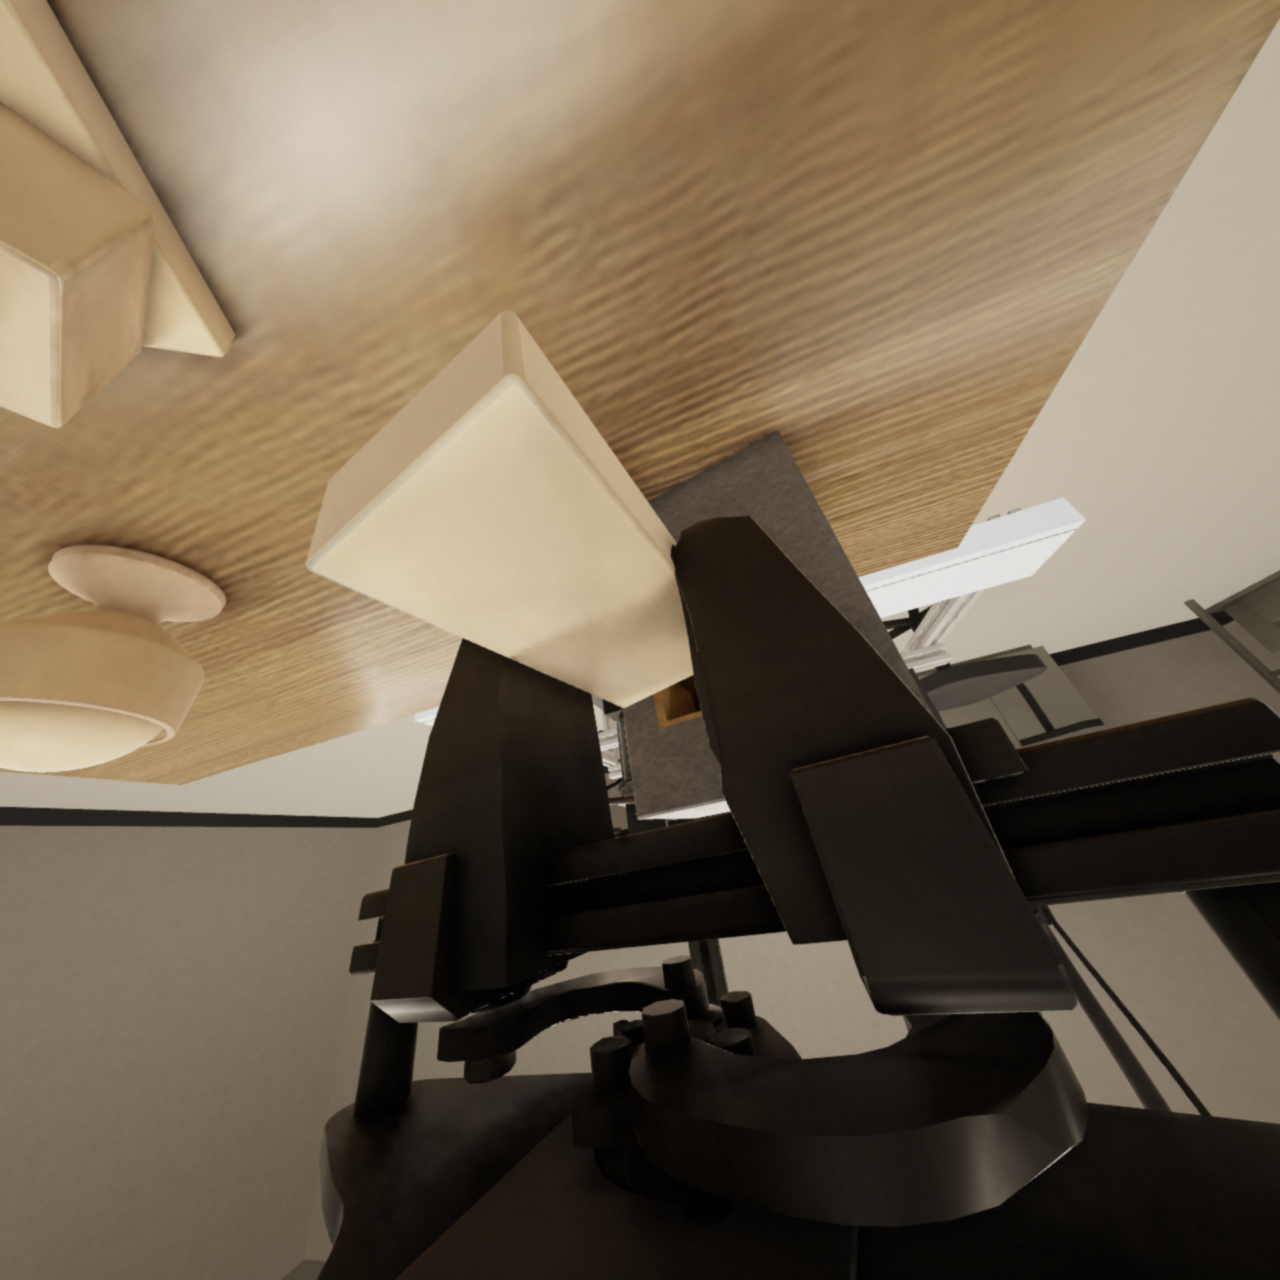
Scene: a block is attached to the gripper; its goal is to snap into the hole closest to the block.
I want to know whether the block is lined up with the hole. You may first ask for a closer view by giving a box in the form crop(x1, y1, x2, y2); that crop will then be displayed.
crop(360, 310, 900, 850)
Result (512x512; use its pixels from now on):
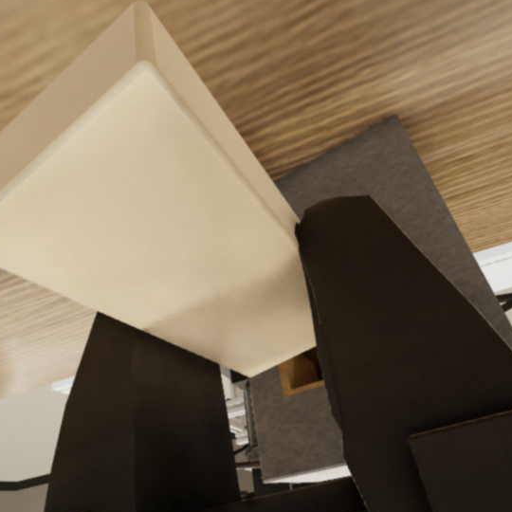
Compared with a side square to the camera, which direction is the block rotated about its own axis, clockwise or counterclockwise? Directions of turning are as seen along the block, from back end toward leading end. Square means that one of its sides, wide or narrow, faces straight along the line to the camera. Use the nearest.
Clockwise
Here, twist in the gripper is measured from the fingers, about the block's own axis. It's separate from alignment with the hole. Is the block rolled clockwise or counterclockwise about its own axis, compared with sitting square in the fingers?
Counterclockwise
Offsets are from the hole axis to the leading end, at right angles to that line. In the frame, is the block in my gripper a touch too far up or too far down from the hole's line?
down
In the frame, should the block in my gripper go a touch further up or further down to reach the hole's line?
up
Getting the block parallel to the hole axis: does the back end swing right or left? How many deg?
0 degrees
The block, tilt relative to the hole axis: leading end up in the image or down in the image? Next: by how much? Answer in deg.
0 degrees
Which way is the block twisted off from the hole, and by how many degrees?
Counterclockwise, 8°
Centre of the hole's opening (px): [331, 349]
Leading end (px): [294, 327]
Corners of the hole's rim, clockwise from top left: [281, 340], [373, 306], [390, 359], [290, 390]
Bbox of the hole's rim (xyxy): [281, 306, 390, 390]
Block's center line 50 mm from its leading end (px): [124, 189]
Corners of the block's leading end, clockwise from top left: [238, 329], [338, 274], [362, 324], [251, 379]
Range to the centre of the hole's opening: 11.1 cm
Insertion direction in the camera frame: [0.48, 0.37, 0.79]
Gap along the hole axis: 29.3 mm
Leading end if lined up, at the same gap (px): [289, 314]
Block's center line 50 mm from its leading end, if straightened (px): [122, 191]
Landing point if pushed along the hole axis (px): [335, 360]
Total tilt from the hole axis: 0 degrees
